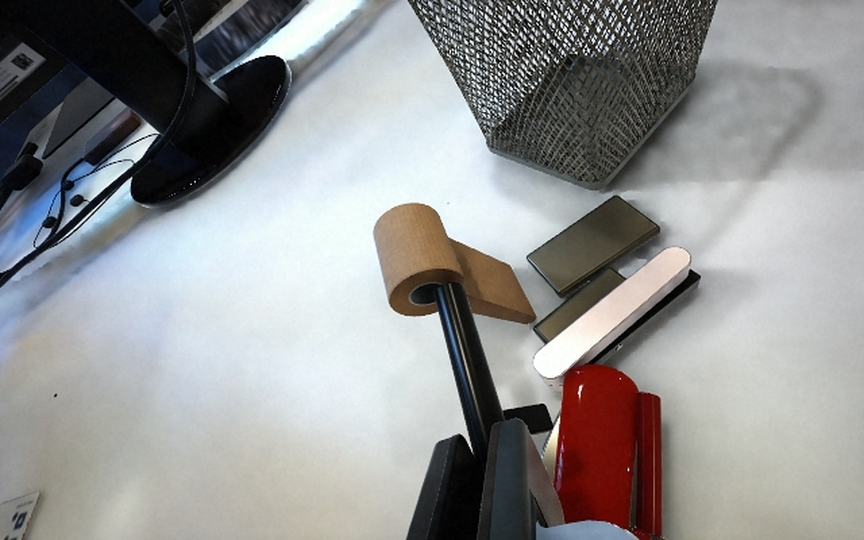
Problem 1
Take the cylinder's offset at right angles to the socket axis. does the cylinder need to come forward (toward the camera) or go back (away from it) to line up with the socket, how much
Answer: back, 3.4 mm

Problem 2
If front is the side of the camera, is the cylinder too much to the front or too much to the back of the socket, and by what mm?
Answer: Too much to the front, 3.4 mm.

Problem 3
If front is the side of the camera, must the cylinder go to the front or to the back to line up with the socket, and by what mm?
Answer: To the back, 3.4 mm.

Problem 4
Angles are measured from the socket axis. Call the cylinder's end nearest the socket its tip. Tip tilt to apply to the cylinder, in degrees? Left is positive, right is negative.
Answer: +4°

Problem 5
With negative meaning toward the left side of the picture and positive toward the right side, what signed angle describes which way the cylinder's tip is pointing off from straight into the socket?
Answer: +4°

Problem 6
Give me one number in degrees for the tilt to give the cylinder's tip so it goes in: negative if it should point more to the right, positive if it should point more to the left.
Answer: +4°

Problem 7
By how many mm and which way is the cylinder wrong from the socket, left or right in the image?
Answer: 6.1 mm right

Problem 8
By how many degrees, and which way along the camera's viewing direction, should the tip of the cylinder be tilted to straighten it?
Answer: 4° away from the camera

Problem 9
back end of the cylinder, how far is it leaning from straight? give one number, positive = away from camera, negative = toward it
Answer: +4°
